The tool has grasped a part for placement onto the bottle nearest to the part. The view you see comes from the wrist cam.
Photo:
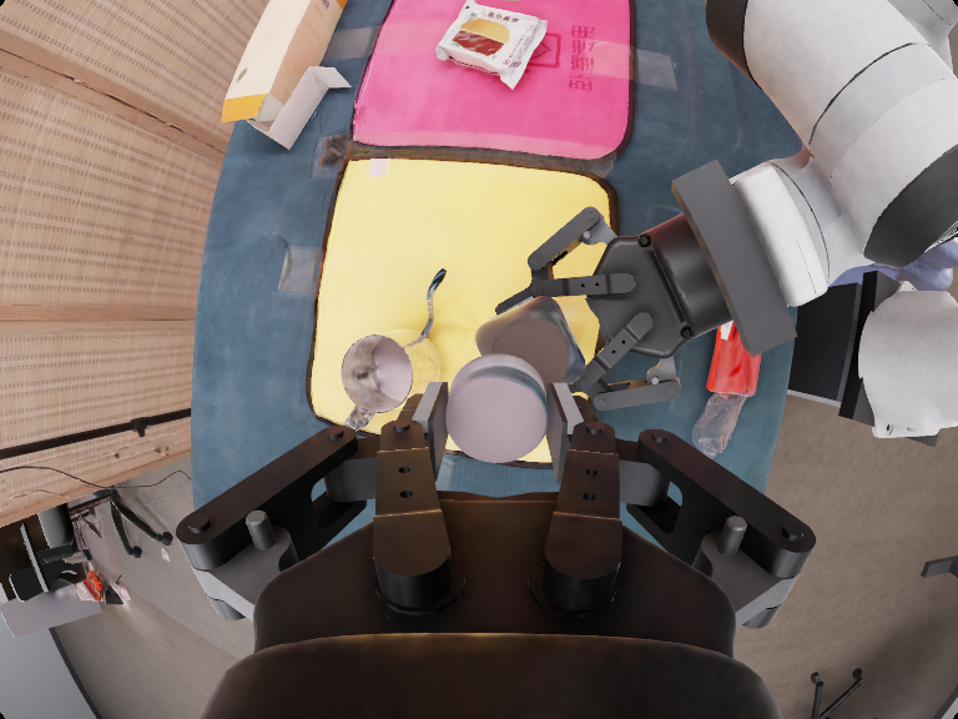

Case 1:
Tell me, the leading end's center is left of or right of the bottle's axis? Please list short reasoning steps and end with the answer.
Leading end at [497, 397], bottle at [530, 358]
Gap along the axis ≈ 7.8 mm
Pushed straight on, it lands at [499, 394]
Its miss has a component of 30.7 px left
Scale that way ≈ 2.34 px/mm
Offset = 30.7 / 2.34 = 13.1 mm
Answer: left
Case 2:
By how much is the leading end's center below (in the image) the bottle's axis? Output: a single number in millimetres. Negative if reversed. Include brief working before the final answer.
Leading end at [497, 397], bottle at [530, 358]
Gap along the axis ≈ 7.8 mm
Pushed straight on, it lands at [499, 394]
Its miss has a component of 36.7 px down in the image
Scale that way ≈ 2.34 px/mm
Offset = 36.7 / 2.34 = 15.7 mm
Answer: 15.7
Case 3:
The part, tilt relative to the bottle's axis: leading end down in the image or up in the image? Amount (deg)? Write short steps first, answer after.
Leading end at [497, 397]
20 mm back along its center line: [497, 423]
If it were straight, that would be at [492, 405]
The difference has a component of 18.7 px down in the image
At about 2.69 px/mm, that's 18.7 / 2.69 = 7.0 mm
Its rear end leans asin(7.0 / 20) = 20° that way, so its leading end points up in the image
Answer: 20° up
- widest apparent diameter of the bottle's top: 75 px
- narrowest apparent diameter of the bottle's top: 73 px
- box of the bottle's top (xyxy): [493, 320, 567, 395]
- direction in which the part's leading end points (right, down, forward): [0.05, -0.40, 0.91]
